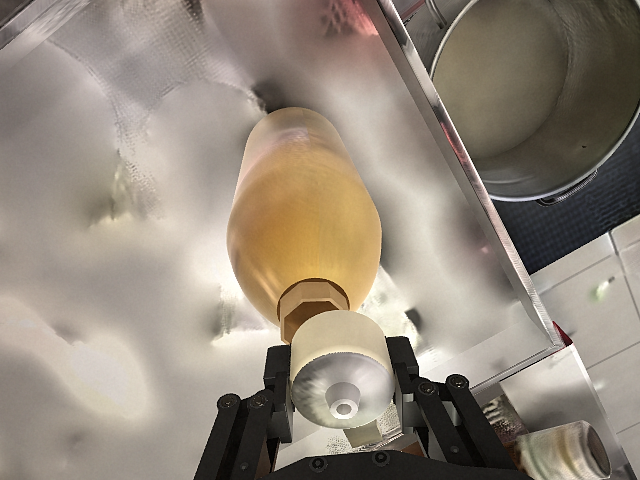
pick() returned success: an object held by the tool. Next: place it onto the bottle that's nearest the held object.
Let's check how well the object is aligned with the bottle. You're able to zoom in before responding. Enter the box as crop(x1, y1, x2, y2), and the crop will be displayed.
crop(210, 230, 430, 450)
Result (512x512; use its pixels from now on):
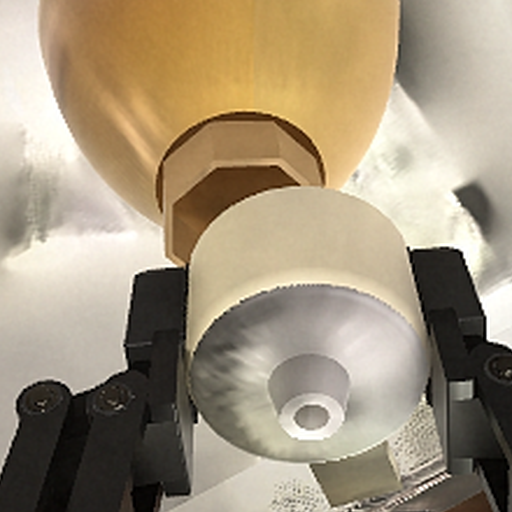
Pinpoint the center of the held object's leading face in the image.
x=299, y=274
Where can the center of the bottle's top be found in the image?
x=245, y=227
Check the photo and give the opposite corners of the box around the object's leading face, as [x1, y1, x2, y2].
[189, 181, 411, 359]
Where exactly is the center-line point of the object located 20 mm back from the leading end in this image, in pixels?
x=306, y=360
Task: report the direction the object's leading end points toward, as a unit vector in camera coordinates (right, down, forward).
[-0.01, -0.43, 0.90]
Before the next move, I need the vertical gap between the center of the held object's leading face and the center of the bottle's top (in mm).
18.8
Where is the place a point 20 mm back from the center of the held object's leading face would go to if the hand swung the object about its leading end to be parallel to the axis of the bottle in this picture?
x=318, y=361
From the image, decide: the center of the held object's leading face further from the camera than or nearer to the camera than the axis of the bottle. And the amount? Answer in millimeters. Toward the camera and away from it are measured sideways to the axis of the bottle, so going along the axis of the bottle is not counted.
2.6 mm nearer
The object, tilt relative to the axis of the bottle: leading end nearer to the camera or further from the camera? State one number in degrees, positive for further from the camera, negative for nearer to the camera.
+1
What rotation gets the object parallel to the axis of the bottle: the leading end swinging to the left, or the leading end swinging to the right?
left
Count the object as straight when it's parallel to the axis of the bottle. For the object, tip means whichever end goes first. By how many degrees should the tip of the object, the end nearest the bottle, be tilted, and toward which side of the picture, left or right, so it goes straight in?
5° to the left
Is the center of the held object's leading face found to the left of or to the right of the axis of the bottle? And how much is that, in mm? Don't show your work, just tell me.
7.9 mm right
